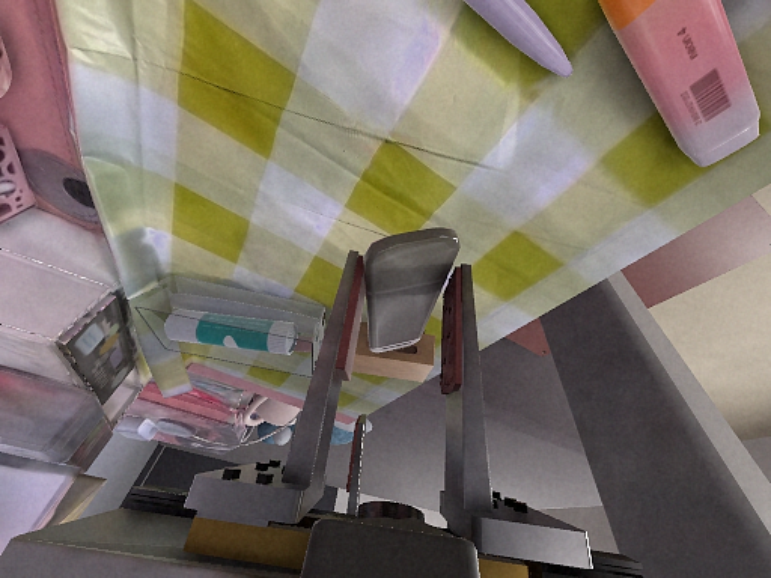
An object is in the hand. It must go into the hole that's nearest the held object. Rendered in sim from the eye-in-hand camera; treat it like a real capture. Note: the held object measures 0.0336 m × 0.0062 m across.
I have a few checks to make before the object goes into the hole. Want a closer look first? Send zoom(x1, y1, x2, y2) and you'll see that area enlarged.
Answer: zoom(310, 240, 480, 410)
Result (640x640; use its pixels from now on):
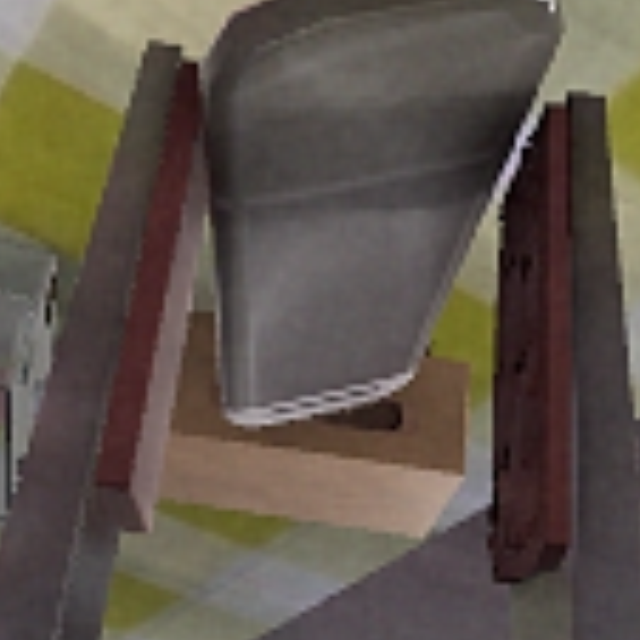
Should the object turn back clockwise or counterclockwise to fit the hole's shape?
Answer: clockwise
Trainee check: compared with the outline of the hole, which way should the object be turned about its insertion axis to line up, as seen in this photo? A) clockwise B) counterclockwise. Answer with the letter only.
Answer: A
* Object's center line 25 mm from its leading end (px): [324, 354]
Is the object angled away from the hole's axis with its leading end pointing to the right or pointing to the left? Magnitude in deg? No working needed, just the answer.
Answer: 1 degree left
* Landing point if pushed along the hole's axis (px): [310, 429]
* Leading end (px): [314, 401]
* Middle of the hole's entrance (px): [314, 404]
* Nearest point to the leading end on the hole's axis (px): [319, 374]
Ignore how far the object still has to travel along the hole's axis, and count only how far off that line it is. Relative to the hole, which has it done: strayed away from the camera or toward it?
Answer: toward
